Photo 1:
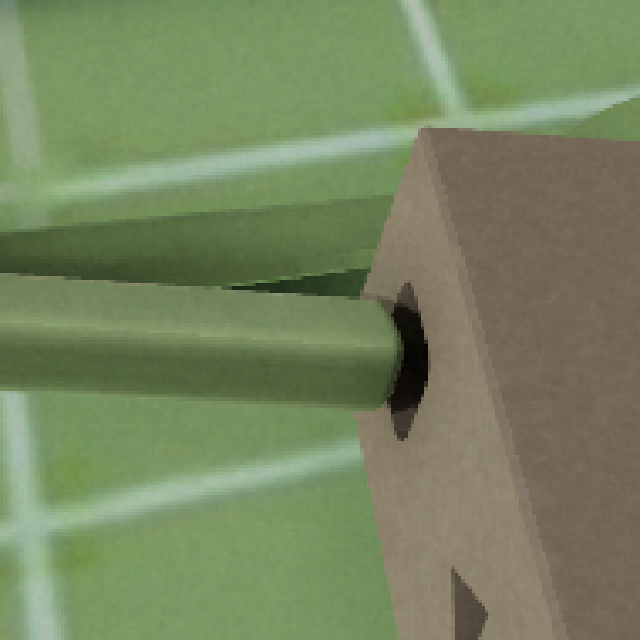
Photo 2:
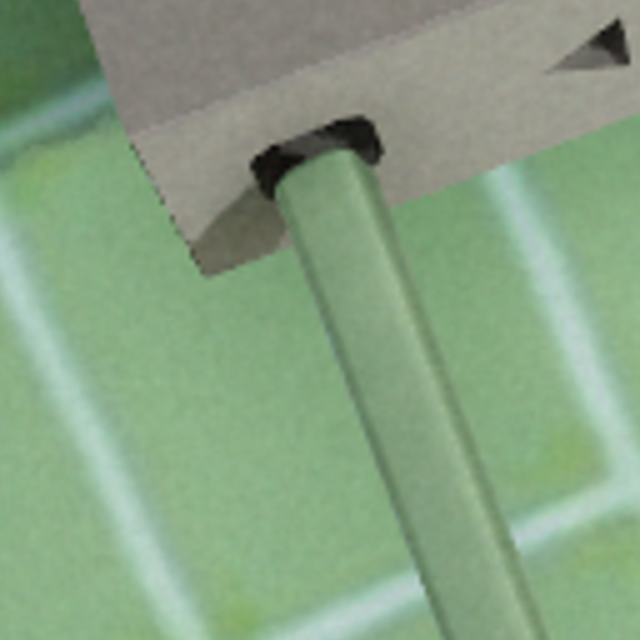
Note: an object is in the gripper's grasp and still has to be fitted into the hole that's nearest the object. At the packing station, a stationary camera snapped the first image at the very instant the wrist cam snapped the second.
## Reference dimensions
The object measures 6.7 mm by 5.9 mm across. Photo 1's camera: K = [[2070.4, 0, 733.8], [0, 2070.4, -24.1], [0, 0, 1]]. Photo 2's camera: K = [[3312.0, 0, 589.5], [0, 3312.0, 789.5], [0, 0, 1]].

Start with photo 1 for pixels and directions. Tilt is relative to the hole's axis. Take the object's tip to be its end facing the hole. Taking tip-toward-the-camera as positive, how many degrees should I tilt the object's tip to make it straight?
3 degrees

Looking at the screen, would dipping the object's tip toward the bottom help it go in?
No

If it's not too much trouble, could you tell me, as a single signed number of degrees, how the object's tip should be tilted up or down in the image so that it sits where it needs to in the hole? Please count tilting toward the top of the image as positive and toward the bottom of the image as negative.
+2°

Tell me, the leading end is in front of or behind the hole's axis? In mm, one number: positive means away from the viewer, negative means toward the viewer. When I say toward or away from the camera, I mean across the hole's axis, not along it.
-0.1

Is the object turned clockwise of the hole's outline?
No.

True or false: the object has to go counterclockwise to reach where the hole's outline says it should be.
False.

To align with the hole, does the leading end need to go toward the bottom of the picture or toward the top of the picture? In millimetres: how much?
down, 0.3 mm
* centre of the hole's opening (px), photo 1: (404,361)
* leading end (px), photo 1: (387,356)
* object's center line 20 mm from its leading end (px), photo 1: (88,337)
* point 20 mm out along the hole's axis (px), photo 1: (103,354)
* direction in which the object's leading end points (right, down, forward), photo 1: [0.87, 0.15, 0.47]
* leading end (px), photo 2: (320,173)
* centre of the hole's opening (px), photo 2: (317,159)
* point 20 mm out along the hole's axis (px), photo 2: (407,402)
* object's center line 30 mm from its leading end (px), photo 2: (456,532)
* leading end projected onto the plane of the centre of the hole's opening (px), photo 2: (315,158)
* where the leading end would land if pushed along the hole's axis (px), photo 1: (405,356)
